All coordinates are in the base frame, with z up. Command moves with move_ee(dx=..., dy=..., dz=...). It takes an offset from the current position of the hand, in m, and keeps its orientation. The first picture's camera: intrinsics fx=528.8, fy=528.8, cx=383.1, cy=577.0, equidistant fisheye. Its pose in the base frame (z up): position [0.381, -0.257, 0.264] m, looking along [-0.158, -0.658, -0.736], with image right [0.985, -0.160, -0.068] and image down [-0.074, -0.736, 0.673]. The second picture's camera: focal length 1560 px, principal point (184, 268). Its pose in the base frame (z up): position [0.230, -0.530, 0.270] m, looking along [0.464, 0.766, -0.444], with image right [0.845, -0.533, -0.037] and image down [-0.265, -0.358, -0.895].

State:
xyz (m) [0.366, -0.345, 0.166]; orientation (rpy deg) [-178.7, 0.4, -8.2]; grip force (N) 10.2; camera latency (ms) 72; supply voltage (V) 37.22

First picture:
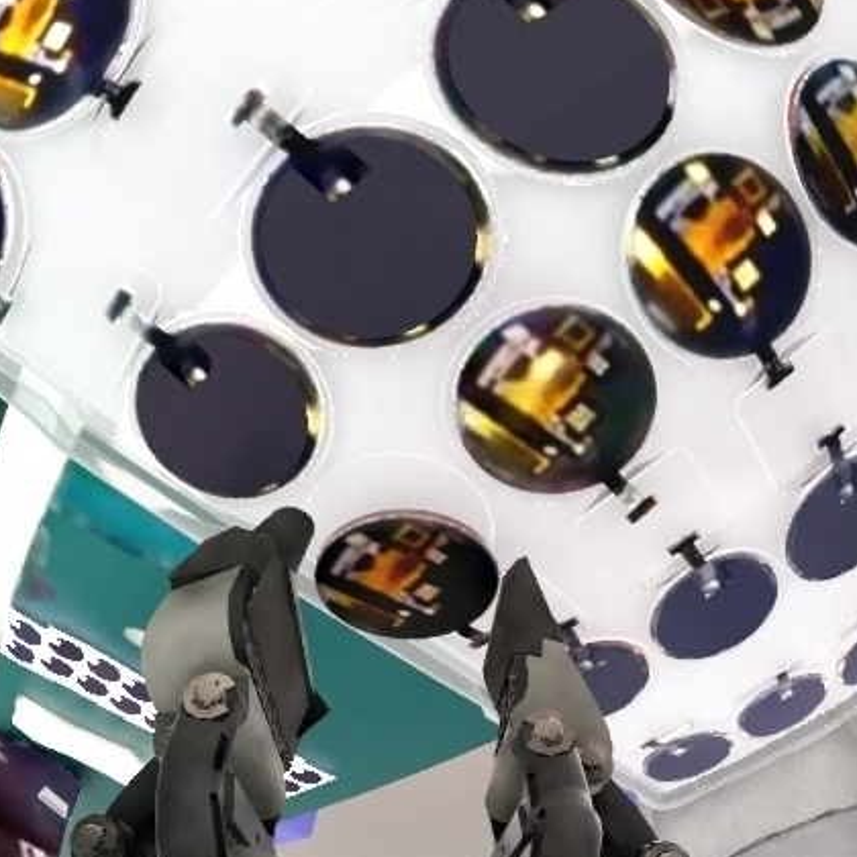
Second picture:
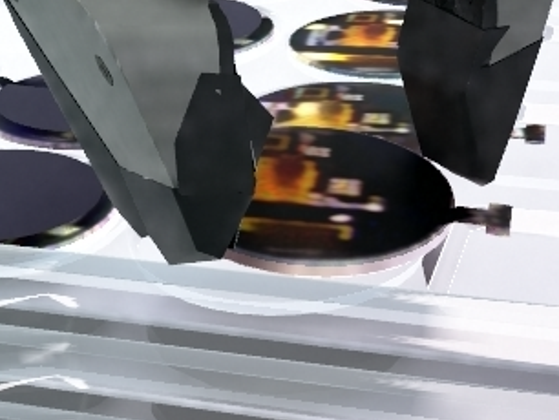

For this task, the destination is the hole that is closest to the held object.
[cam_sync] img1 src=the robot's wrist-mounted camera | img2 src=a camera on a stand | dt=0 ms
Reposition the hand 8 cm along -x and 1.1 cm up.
move_ee(dx=-0.080, dy=0.000, dz=0.011)
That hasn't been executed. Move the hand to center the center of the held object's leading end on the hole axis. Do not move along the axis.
move_ee(dx=-0.002, dy=0.006, dz=0.000)
